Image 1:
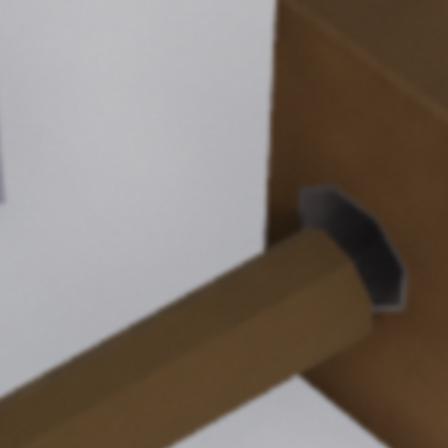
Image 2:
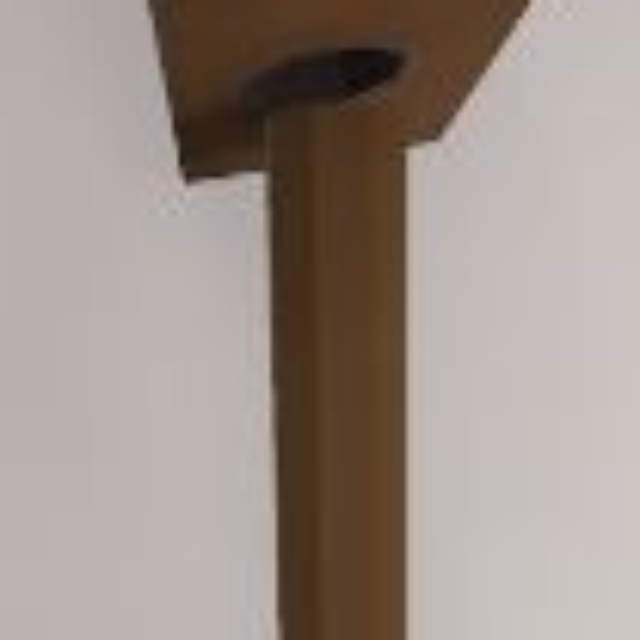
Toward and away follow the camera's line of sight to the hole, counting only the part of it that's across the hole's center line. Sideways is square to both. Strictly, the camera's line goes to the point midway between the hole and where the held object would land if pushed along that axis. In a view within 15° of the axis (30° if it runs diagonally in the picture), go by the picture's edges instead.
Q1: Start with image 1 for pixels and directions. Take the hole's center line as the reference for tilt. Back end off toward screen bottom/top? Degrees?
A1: Toward screen top, 7°
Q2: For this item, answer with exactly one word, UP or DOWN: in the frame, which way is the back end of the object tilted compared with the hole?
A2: UP
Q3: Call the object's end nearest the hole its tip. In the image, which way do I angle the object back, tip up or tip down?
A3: Tip up
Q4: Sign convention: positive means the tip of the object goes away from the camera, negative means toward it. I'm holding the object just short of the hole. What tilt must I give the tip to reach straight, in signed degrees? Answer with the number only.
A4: 6
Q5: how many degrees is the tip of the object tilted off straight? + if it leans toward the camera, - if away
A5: +6°
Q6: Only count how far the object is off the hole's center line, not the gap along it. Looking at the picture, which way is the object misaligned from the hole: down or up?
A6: Down
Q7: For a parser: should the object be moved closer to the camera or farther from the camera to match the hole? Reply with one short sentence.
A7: It should be moved closer to the camera.
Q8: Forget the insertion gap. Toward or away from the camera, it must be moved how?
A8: Toward the camera
